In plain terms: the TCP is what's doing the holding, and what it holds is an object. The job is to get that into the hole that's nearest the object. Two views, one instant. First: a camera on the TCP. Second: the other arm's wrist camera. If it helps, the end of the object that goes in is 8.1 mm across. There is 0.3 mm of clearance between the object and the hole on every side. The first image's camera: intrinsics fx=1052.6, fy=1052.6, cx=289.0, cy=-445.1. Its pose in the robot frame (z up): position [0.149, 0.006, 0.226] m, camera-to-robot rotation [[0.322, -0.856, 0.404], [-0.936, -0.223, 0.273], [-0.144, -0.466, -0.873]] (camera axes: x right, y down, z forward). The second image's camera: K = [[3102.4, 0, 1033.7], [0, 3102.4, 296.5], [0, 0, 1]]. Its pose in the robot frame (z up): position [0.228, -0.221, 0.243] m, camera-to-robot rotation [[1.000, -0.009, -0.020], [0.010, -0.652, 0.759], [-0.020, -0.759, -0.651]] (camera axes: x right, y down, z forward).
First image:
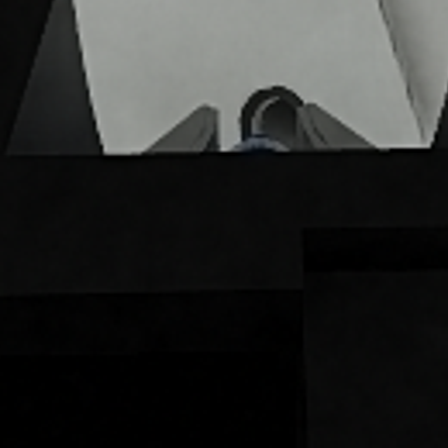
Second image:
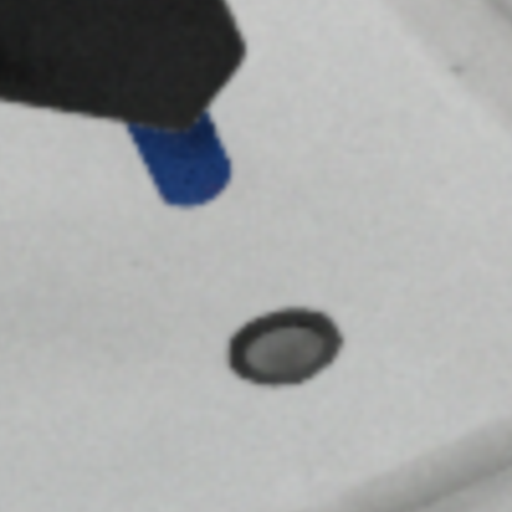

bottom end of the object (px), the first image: (257, 163)
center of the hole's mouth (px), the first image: (274, 125)
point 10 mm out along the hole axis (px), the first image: (265, 126)
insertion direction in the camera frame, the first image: [0.14, 0.47, 0.87]
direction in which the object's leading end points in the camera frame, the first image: [-0.03, 0.38, 0.93]
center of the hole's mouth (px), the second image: (284, 346)
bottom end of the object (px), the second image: (194, 179)
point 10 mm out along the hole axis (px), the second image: (268, 278)
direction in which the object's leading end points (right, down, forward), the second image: [0.07, 0.61, 0.79]
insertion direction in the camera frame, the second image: [0.02, 0.76, 0.65]
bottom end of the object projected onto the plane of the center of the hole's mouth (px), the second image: (241, 364)
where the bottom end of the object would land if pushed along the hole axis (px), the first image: (282, 157)

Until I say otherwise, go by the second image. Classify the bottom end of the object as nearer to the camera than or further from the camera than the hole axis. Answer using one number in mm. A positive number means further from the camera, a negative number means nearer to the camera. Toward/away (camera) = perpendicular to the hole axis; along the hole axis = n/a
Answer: -1.3
